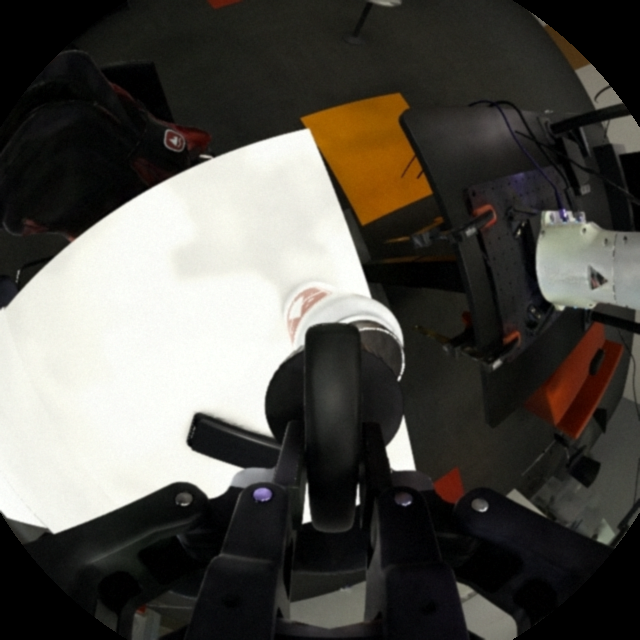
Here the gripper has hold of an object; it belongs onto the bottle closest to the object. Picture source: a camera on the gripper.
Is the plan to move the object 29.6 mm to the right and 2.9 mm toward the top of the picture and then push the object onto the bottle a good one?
Not yet. Swing the object's rear end 14 degrees to the right and 5 degrees toward the bottom of the picture, pivoting on its leading end. Then make that move, and slide it straight on.
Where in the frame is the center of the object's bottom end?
(334, 395)
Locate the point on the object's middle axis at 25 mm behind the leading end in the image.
(334, 416)
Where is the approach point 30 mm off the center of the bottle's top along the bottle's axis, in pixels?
(386, 387)
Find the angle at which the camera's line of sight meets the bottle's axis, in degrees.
31 degrees
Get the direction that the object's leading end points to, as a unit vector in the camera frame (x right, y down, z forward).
[0.06, -0.12, 0.99]
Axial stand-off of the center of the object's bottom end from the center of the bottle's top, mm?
26.9 mm
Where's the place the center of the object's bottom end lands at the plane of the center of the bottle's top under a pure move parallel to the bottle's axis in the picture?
(325, 376)
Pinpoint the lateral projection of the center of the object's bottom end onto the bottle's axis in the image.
(383, 385)
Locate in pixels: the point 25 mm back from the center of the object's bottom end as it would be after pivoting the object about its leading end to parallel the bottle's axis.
(346, 419)
